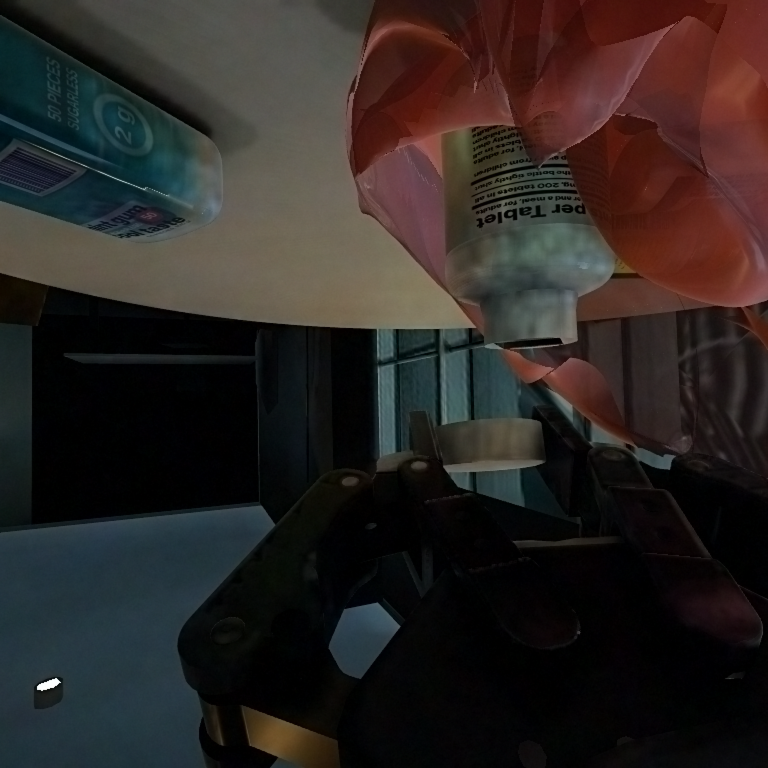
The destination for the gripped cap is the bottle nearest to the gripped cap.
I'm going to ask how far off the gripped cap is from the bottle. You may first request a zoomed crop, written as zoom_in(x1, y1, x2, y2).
zoom_in(340, 250, 640, 550)
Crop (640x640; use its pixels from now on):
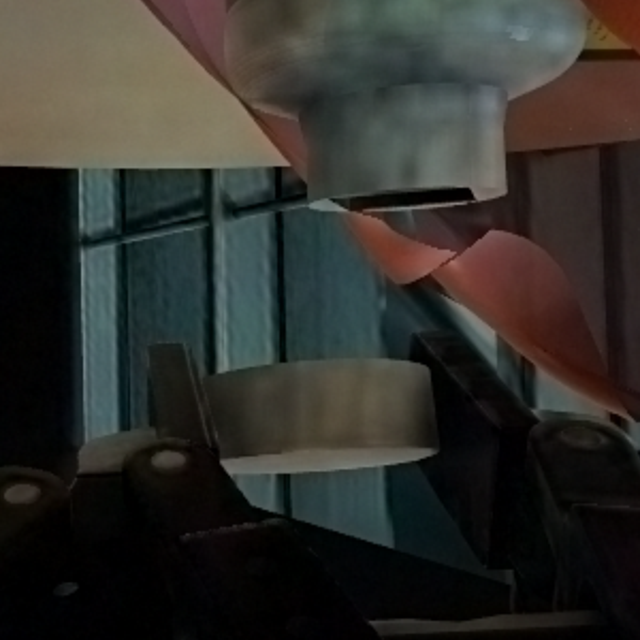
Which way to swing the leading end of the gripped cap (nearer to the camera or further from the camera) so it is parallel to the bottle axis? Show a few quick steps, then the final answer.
If it were straight, the gripped cap would be seen about 93° from end-on
It's seen about 81° from end-on
Its back end leans 93 - 81 = 12° nearer to the camera, so its leading end points further from the camera
Answer: nearer
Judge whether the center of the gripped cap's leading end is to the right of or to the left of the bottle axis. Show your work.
Leading end at [303, 382], bottle at [404, 200]
Gap along the axis ≈ 29.0 mm
Pushed straight on, it lands at [295, 204]
Its miss has a component of 109.0 px to the left
Scale that way ≈ 6.34 px/mm
Offset = 109.0 / 6.34 = 17.2 mm
Answer: left
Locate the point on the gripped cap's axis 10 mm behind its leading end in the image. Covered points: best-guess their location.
[310, 444]
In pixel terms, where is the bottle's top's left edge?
[307, 206]
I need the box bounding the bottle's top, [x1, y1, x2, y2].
[308, 186, 507, 211]
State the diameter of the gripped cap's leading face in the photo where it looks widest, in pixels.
248
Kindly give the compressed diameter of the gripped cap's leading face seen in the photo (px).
39
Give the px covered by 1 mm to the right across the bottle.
6.4
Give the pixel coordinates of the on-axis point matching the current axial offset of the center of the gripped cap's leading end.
[413, 379]
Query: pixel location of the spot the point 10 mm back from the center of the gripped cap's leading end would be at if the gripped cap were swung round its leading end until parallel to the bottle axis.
[306, 444]
